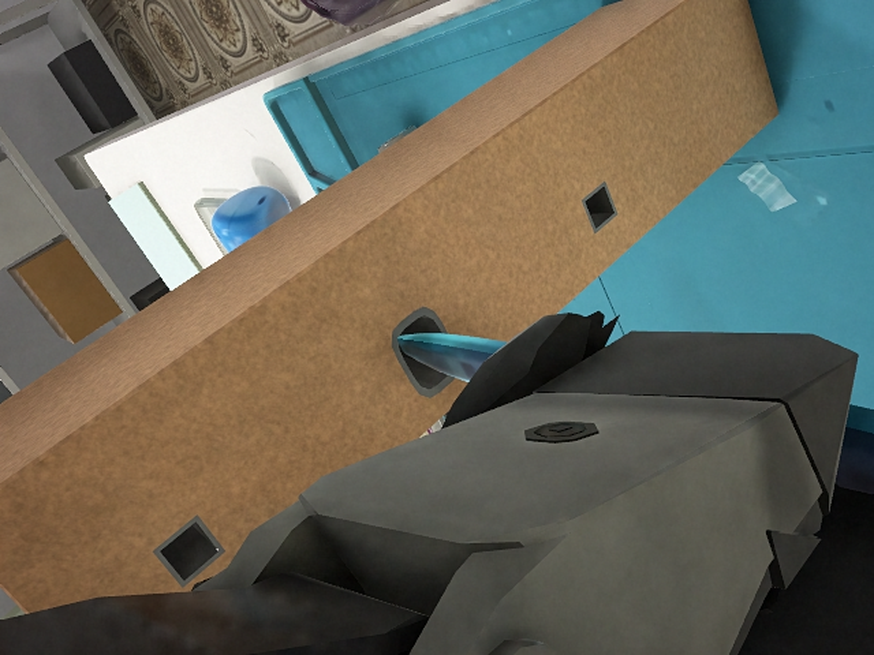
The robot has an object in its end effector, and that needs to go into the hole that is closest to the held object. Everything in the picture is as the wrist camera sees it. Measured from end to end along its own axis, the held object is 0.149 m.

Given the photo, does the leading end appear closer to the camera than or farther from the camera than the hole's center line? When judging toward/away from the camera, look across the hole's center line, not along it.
Closer

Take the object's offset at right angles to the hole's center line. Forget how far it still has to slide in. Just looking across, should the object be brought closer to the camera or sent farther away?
farther away

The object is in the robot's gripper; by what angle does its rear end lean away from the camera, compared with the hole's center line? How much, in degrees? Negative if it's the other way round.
0.0

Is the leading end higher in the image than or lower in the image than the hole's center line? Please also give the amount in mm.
0.5 mm higher
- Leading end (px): (403, 344)
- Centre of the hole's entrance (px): (426, 352)
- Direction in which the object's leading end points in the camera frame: [-0.57, -0.10, 0.81]
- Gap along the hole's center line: 3.8 mm
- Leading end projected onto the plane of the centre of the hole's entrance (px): (391, 342)
